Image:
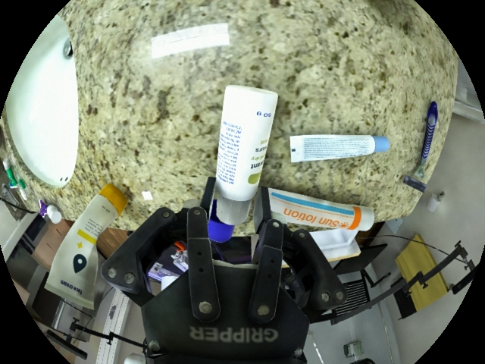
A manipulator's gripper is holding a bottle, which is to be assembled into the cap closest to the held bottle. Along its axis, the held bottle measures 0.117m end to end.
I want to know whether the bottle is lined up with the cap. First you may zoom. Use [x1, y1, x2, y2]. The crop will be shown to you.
[130, 80, 340, 290]
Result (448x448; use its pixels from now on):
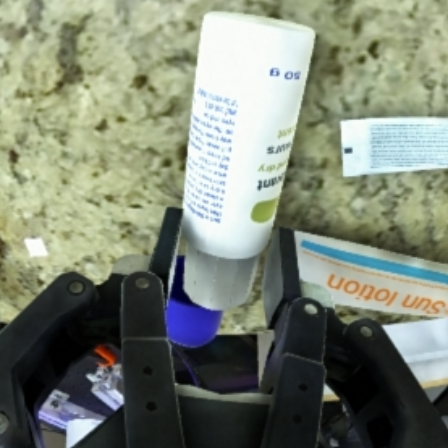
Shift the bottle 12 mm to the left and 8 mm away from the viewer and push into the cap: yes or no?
Yes. It's already straight, so go ahead.
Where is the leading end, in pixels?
(217, 284)
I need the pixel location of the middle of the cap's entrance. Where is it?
(194, 279)
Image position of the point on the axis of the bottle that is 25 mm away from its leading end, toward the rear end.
(223, 244)
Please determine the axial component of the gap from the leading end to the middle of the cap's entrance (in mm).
7
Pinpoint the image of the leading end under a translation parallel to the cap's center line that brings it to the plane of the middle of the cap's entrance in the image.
(215, 294)
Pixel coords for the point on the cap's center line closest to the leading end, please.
(195, 269)
